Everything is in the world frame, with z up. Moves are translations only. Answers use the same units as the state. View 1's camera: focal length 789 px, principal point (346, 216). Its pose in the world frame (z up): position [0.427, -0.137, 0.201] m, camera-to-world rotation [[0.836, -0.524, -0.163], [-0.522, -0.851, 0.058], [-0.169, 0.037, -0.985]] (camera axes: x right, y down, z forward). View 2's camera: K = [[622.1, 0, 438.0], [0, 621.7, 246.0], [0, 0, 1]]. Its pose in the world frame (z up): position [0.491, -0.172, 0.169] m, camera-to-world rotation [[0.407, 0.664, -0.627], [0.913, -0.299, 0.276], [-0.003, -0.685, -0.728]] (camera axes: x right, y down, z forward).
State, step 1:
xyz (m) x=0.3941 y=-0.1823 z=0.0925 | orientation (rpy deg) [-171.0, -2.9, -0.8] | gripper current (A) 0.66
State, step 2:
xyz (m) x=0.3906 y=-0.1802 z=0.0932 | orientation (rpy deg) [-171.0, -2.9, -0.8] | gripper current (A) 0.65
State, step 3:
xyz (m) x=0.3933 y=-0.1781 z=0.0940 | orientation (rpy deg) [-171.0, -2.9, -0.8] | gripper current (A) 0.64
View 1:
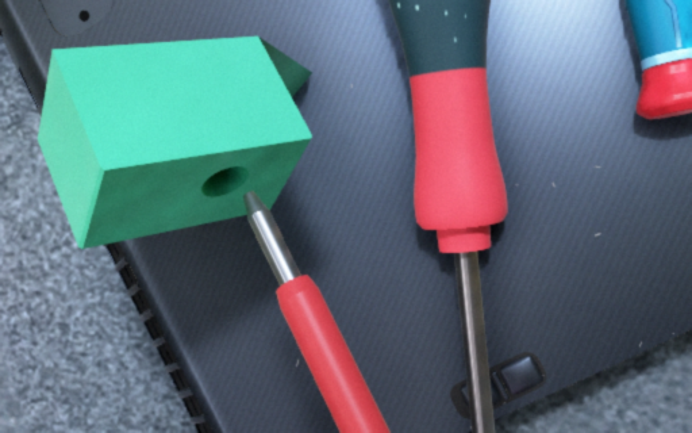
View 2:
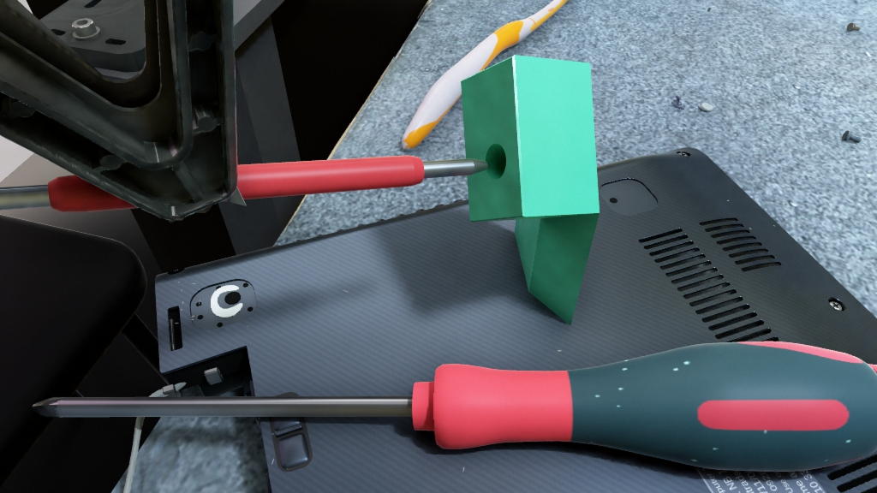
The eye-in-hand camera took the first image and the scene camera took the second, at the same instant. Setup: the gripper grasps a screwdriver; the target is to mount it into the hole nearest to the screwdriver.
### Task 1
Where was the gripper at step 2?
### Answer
x=0.3906 y=-0.1802 z=0.0932

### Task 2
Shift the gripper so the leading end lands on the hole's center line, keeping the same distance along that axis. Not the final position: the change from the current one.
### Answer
x=-0.0029 y=-0.0003 z=-0.0008
